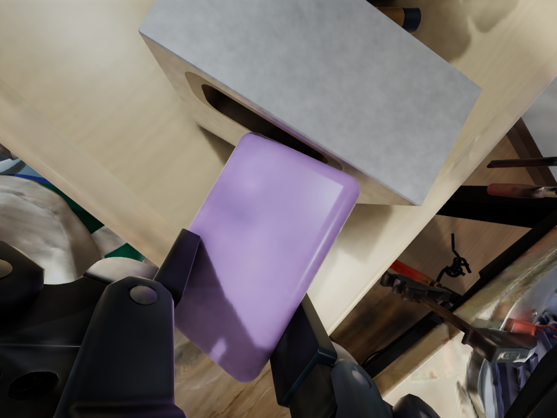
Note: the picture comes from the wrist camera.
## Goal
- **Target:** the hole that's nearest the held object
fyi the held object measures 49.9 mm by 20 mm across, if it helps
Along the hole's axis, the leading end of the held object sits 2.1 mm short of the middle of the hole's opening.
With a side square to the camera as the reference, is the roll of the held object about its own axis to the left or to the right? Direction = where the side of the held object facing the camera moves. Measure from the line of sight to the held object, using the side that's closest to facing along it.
Left
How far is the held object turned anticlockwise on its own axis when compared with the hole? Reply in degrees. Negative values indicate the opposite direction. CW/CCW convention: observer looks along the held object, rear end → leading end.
+26
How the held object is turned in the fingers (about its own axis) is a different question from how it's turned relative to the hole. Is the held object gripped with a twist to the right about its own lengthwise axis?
No
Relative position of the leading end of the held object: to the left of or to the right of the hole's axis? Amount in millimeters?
Right, 17.9 mm
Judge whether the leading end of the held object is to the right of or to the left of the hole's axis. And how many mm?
Right, 17.9 mm
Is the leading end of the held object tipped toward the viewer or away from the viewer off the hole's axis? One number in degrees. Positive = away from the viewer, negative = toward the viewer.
0
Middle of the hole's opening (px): (265, 130)
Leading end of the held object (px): (304, 158)
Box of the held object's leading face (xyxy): [249, 126, 361, 189]
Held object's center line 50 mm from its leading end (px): (239, 271)
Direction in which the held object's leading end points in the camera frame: [0.50, -0.87, 0.03]
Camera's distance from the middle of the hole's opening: 9.6 cm
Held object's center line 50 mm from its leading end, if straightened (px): (241, 273)
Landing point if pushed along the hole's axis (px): (306, 153)
